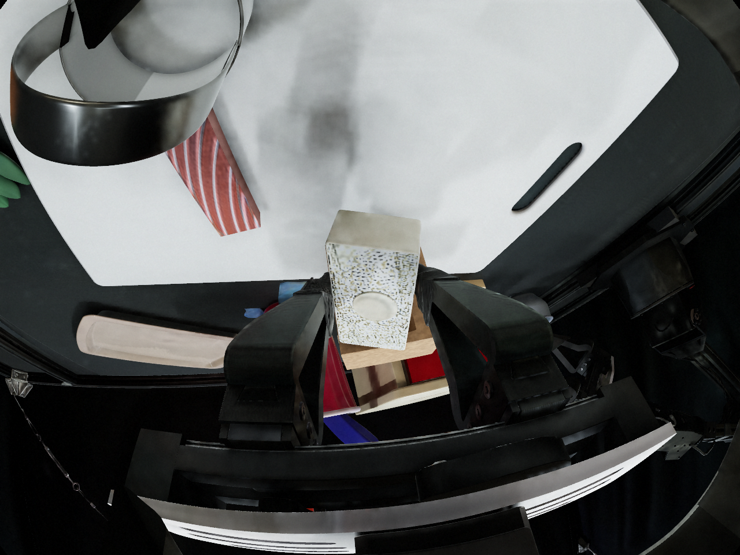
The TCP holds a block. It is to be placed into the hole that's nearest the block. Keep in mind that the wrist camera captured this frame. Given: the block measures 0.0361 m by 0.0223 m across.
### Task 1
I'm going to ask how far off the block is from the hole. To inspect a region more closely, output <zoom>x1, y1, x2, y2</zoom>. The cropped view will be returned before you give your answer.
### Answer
<zoom>210, 210, 470, 470</zoom>
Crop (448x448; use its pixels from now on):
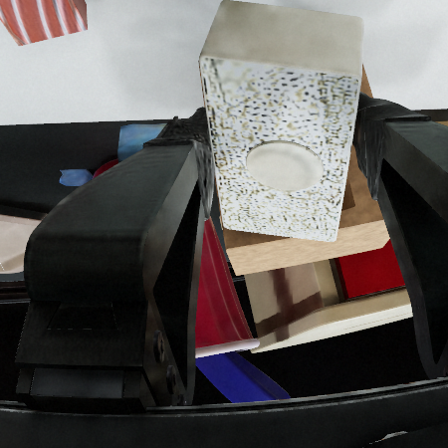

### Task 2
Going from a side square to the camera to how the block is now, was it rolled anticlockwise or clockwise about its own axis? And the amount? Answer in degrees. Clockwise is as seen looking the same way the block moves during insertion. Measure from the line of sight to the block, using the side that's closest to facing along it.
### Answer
8 degrees clockwise

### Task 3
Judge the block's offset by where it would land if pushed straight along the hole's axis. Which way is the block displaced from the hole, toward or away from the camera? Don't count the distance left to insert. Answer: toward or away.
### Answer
toward

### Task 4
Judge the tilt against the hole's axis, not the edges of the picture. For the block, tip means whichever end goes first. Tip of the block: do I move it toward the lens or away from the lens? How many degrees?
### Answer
Away from the lens, 16°

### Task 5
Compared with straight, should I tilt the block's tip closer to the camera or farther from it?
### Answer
Farther from the camera.

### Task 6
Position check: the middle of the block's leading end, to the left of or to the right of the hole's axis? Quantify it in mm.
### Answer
4.3 mm left

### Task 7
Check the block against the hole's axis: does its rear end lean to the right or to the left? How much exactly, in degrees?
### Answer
2 degrees left

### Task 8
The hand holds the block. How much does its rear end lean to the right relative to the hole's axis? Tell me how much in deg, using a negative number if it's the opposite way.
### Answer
-2

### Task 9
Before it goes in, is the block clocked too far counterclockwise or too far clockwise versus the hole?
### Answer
clockwise

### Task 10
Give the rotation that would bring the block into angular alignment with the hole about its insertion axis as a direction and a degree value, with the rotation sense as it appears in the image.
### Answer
anticlockwise 19 deg

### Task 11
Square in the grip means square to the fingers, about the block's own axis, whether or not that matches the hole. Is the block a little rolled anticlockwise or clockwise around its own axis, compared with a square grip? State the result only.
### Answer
Clockwise
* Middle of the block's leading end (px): (283, 208)
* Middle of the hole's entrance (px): (298, 187)
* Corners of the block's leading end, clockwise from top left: (236, 175), (341, 187), (335, 243), (223, 229)
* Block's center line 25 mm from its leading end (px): (284, 161)
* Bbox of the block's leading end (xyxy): [223, 175, 341, 243]
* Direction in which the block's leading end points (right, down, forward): [0.01, 0.68, 0.73]
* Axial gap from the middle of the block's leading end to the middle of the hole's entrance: 11.2 mm
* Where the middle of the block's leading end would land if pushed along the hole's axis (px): (283, 217)
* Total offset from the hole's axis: 12.3 mm
